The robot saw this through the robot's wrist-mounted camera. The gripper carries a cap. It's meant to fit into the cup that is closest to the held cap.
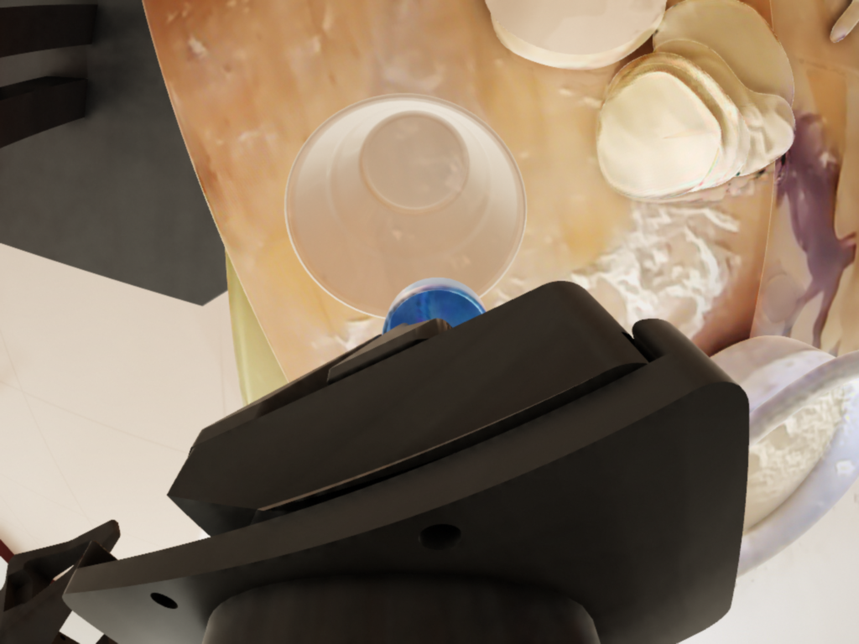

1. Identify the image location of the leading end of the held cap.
(437, 327)

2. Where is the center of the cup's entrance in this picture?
(403, 217)

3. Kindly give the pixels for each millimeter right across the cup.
3.3

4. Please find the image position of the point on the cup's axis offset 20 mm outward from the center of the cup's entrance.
(398, 244)

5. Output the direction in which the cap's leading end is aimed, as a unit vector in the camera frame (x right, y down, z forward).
[0.02, -0.30, 0.95]

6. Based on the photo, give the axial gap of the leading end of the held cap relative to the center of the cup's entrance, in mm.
6.8

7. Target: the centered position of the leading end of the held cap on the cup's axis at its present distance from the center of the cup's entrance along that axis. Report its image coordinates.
(402, 225)

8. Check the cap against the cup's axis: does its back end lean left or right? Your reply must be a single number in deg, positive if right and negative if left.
-1

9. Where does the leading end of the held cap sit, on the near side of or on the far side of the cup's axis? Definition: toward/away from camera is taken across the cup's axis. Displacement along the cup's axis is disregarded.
far side

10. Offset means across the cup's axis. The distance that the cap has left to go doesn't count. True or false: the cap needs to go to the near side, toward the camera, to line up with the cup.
True

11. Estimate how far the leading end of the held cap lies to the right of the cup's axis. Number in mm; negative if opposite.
+12.6

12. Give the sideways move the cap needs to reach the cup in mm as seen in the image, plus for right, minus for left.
-12.6 mm

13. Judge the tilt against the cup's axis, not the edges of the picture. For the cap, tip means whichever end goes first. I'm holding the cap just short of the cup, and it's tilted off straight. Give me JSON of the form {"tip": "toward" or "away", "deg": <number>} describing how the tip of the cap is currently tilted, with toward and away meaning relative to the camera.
{"tip": "away", "deg": 16}

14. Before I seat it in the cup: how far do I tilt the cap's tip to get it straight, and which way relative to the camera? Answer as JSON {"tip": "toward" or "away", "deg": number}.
{"tip": "toward", "deg": 16}

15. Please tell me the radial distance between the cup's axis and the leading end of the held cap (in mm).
36.4
